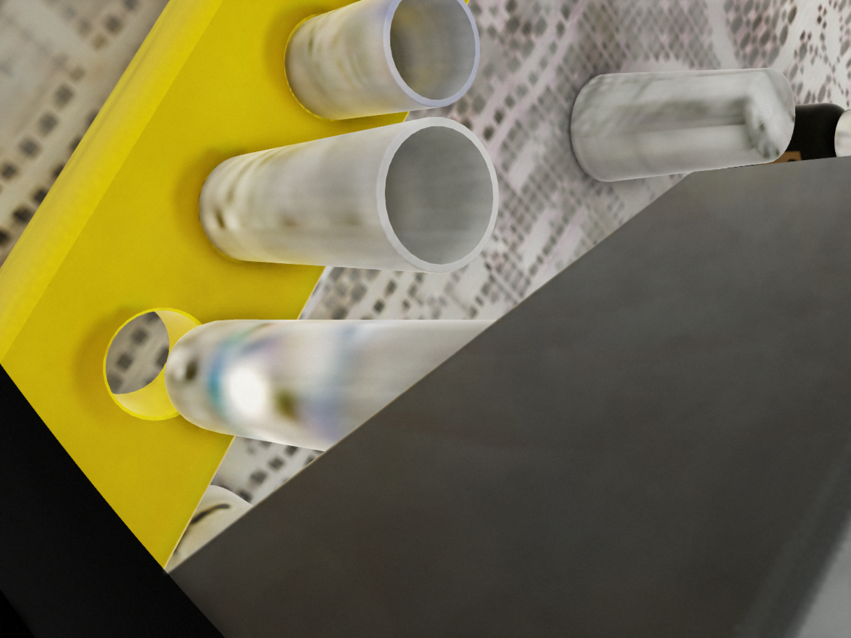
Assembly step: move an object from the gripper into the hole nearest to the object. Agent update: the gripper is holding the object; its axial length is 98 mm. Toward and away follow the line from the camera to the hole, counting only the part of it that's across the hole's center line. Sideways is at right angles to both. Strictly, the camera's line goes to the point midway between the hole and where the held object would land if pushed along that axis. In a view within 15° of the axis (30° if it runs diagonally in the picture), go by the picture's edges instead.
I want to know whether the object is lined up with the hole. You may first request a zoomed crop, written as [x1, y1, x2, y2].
[20, 70, 520, 570]
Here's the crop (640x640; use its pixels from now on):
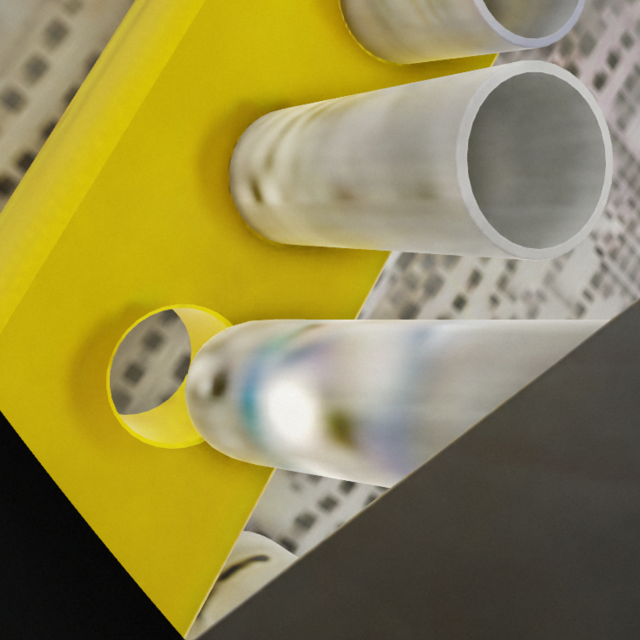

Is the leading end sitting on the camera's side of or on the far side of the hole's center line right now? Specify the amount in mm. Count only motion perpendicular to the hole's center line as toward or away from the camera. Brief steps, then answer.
Leading end at (229, 388), hole at (181, 376)
Gap along the axis ≈ 5.9 mm
Pushed straight in, it lands at (209, 380)
Its miss has a component of 27.2 px away from the camera
Scale that way ≈ 8.08 px/mm
Offset = 27.2 / 8.08 = 3.4 mm
So: Far side, 3.4 mm

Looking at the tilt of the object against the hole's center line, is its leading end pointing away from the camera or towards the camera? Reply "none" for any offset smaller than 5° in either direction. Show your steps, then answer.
Leading end at (229, 388)
30 mm back along its center line: (410, 404)
If it were straight, that would be at (360, 443)
The difference has a component of 33.4 px away from the camera
At about 8.96 px/mm, that's 33.4 / 8.96 = 3.7 mm
Its rear end leans asin(3.7 / 30) = 7° that way, so its leading end points towards the camera
So: Towards

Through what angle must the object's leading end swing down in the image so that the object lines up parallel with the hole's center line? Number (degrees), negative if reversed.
-10
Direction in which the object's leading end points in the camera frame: [-0.75, -0.01, 0.66]
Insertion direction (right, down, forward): [-0.61, -0.12, 0.78]
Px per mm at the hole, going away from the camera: 8.2
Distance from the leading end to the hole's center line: 3.5 mm
